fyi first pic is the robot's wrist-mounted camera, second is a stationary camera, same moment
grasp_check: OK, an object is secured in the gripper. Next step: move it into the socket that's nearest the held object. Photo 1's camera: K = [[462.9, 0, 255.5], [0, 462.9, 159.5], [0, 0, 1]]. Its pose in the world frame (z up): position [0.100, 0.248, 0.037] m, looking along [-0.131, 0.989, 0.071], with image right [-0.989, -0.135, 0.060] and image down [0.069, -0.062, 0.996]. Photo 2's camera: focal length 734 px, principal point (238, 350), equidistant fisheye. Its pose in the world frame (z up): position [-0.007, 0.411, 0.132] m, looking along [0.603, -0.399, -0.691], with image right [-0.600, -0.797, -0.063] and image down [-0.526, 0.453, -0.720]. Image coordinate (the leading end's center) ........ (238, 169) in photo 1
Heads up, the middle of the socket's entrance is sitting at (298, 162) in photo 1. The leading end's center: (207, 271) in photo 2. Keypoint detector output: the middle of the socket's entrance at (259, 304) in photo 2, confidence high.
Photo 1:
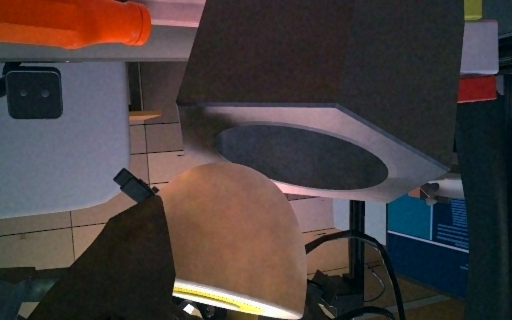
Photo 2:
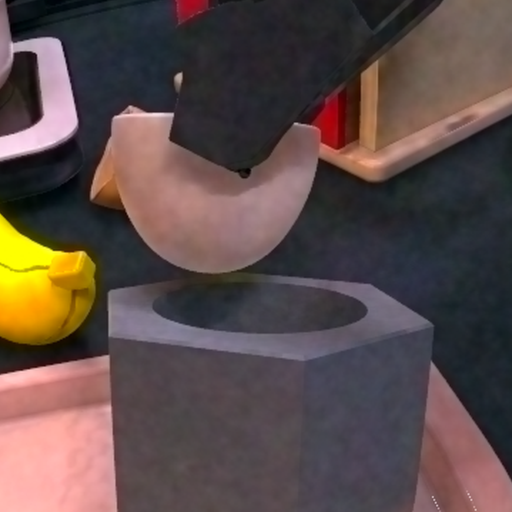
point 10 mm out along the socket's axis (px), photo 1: (290, 204)
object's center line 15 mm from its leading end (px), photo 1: (223, 232)
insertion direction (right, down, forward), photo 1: [0.21, -0.93, 0.30]
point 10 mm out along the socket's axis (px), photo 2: (261, 250)
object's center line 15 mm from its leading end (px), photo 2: (212, 194)
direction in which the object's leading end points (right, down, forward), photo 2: [-0.07, 0.97, 0.25]
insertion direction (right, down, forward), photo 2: [-0.01, 0.96, 0.30]
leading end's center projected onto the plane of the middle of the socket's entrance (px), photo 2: (207, 293)
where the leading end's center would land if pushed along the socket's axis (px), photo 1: (243, 151)
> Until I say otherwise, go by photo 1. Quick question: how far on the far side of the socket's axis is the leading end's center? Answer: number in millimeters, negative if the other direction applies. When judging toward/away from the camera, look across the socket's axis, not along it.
1.4
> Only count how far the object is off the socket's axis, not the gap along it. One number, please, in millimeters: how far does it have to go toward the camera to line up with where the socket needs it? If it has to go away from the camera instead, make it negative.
+1.4 mm
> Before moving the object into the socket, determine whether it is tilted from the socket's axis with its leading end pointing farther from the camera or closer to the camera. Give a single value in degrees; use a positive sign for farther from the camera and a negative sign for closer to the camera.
4
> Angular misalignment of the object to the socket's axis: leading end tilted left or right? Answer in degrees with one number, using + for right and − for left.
0
